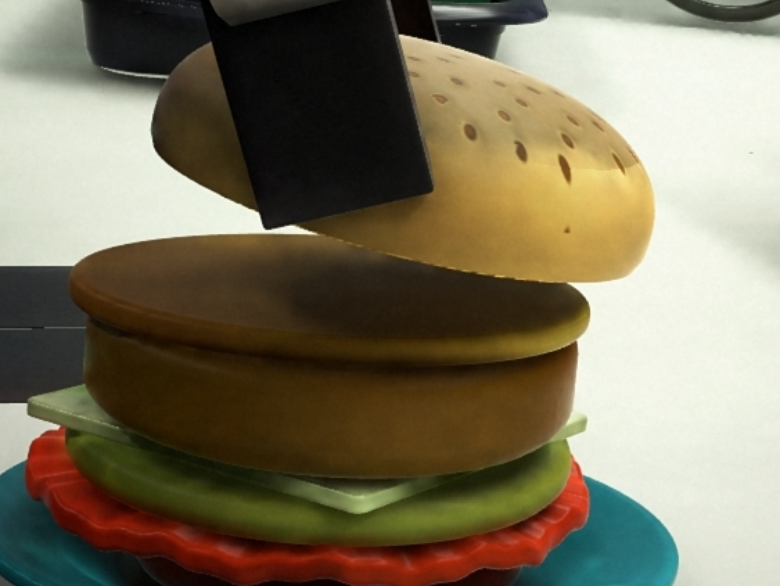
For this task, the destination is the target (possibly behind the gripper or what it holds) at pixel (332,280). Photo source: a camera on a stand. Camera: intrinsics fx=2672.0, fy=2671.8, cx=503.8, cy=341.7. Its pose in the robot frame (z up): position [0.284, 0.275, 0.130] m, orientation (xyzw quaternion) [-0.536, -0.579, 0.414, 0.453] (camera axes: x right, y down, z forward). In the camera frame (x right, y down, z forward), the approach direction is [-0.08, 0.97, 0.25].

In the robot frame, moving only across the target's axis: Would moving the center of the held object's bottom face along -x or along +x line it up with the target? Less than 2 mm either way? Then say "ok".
-x
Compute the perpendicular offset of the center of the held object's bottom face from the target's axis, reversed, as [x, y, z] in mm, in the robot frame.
[-3.4, -8.1, 0.0]
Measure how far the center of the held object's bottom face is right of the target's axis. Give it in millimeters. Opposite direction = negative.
7.9
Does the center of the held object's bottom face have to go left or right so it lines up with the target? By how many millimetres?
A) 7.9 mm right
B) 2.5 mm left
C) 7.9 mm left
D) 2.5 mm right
C
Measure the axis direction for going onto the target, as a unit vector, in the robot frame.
[0.00, 0.00, -1.00]
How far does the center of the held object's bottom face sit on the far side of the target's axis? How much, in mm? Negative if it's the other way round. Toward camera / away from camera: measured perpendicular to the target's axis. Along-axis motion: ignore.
-3.8
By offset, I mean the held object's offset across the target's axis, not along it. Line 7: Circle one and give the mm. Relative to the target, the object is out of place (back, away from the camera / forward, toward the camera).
Forward, toward the camera, 3.8 mm
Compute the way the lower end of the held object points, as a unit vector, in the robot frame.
[0.01, -0.18, -0.98]
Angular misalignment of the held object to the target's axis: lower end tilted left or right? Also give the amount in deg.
10.2 deg left
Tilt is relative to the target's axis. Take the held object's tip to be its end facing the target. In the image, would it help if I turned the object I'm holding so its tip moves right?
Yes
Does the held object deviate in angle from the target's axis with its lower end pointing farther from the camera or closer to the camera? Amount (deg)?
0.0 deg
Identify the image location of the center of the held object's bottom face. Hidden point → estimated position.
(396, 206)
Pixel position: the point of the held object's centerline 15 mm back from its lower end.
(424, 99)
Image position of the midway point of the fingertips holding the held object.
(378, 201)
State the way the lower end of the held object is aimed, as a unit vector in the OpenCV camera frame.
[-0.26, 0.94, 0.23]
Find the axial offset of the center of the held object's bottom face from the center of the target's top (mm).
11.9
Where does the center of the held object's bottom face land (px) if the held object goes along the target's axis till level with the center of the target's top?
(390, 291)
